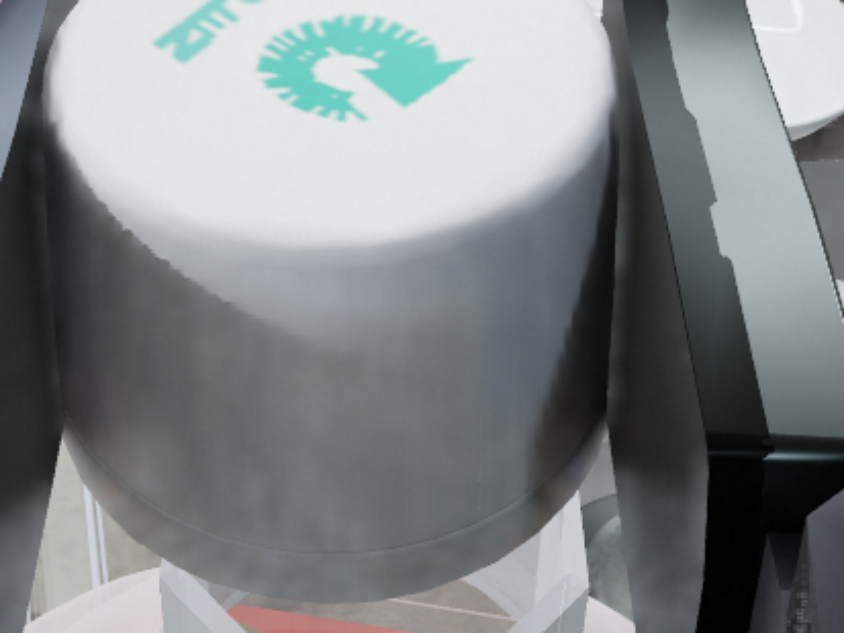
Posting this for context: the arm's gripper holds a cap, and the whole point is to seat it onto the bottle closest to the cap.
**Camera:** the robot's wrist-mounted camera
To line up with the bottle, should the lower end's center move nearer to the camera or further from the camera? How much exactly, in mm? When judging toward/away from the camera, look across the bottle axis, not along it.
1.9 mm nearer

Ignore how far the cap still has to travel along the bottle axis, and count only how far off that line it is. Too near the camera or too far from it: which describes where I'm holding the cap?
Too far from it.
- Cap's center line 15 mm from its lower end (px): [331, 165]

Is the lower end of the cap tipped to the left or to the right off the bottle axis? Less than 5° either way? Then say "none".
none
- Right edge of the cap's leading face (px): [612, 359]

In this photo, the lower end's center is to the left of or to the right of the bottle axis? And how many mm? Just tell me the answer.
2.5 mm left

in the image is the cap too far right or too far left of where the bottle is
too far left
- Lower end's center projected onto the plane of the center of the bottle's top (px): [334, 479]
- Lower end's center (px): [335, 358]

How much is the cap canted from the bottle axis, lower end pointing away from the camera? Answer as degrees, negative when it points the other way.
0

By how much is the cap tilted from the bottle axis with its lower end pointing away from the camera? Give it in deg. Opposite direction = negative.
0
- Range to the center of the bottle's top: 11.0 cm
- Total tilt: 1°
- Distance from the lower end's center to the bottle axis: 3.2 mm
